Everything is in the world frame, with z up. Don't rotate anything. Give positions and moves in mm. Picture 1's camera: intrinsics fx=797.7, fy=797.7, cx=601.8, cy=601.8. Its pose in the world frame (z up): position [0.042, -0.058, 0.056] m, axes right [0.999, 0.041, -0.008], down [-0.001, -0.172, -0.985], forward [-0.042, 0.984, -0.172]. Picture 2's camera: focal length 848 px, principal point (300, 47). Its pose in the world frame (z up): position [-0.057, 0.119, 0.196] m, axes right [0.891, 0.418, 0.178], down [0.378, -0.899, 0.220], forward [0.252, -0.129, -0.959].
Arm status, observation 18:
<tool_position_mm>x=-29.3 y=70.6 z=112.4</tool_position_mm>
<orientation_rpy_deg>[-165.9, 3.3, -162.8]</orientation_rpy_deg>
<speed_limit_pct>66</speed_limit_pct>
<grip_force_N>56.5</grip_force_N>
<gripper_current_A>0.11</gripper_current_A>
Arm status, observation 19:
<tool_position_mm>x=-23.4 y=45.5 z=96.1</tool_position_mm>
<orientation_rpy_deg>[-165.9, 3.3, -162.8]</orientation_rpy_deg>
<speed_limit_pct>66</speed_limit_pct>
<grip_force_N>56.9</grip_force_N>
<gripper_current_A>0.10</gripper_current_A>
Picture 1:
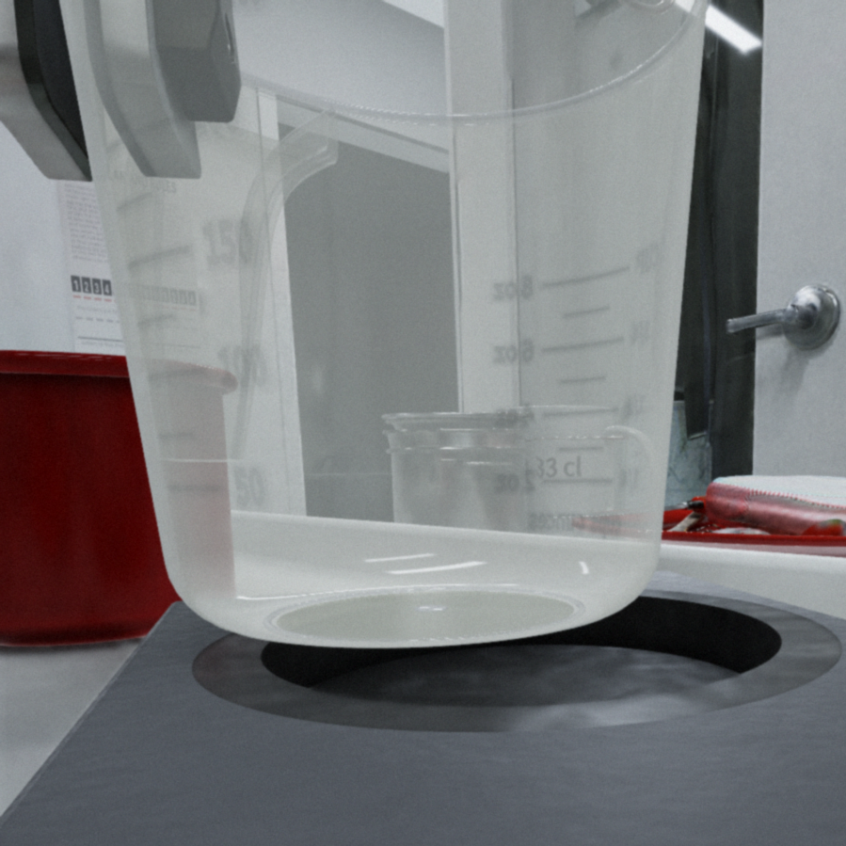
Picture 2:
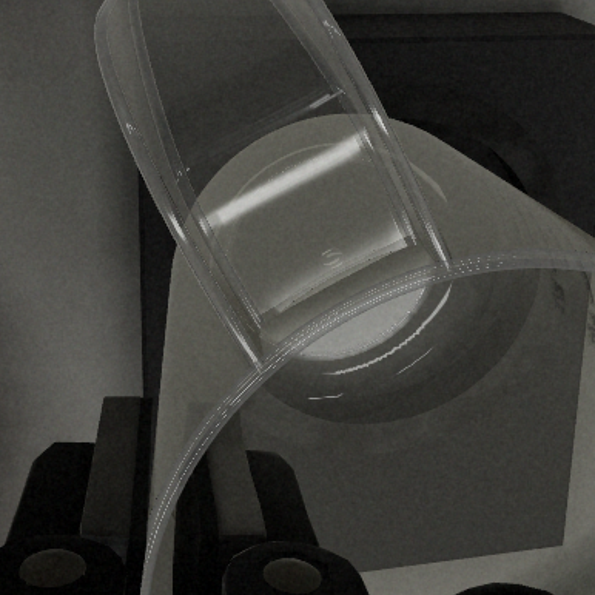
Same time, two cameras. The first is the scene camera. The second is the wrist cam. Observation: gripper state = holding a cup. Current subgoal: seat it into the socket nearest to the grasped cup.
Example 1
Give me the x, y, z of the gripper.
x=-23.4 y=45.5 z=96.1

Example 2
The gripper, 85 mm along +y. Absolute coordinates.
x=-23.4 y=130.5 z=96.1
